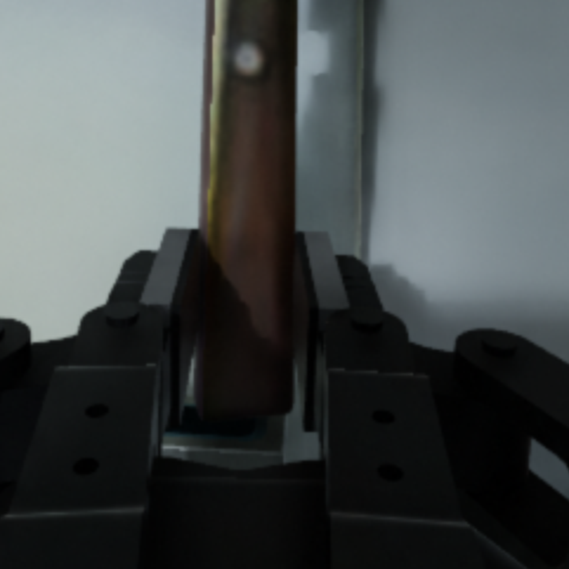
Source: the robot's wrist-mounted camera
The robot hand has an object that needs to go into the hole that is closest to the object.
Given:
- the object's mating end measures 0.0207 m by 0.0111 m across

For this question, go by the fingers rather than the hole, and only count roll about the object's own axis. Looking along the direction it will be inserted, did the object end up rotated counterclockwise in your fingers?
Yes
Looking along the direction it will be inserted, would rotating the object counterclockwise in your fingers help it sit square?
No
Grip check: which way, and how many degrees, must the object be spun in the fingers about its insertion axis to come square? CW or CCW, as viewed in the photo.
CW 13°
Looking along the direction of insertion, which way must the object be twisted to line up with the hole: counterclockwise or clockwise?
clockwise
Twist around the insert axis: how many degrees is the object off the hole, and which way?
18°, counterclockwise
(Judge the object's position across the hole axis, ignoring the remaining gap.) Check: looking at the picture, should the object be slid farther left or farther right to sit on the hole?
Farther left
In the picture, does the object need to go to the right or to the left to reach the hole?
It needs to go to the left.
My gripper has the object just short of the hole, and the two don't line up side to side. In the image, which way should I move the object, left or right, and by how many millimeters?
Left, 8.0 mm
